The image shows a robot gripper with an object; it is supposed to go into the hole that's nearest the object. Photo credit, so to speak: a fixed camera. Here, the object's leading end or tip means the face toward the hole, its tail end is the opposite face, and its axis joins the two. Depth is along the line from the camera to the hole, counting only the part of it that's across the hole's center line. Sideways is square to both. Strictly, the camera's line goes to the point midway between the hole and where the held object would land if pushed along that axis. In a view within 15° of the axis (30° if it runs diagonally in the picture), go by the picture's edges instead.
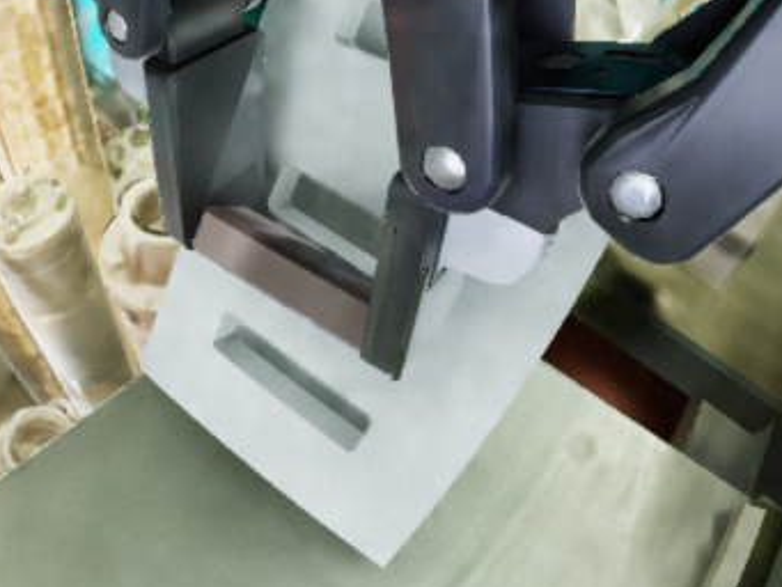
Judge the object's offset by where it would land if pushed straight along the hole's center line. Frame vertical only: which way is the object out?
Toward the bottom

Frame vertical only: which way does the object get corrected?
Toward the top

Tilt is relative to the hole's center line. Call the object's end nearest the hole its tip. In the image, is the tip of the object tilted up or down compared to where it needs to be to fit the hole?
down

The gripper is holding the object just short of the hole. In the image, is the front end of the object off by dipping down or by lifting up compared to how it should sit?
down

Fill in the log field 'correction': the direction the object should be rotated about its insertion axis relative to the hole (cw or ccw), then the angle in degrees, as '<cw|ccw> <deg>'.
cw 4

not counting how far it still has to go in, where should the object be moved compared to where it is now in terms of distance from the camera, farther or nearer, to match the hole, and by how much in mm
nearer, 7.5 mm

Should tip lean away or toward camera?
toward
